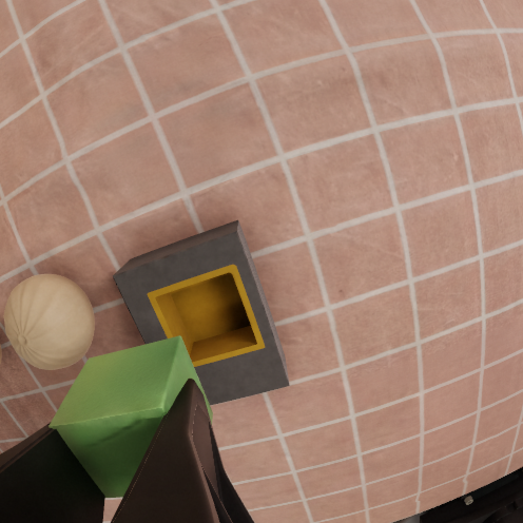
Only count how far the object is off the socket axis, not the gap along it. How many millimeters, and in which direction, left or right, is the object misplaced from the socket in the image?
12 mm, left
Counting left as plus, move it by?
-12 mm
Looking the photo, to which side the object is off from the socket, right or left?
Left
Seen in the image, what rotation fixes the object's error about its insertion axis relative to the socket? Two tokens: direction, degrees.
anticlockwise 3.6
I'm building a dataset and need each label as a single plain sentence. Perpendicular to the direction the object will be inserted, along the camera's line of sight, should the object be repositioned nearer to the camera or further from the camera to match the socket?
It should be repositioned nearer to the camera.
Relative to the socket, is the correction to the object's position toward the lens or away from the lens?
Toward the lens
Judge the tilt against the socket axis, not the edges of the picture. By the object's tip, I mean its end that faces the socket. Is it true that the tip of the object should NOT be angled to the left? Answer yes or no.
yes
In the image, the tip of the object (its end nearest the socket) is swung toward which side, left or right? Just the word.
left
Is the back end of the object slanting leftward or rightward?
It slants rightward.
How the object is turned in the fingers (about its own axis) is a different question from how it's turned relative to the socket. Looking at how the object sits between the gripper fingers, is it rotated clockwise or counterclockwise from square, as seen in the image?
Counterclockwise
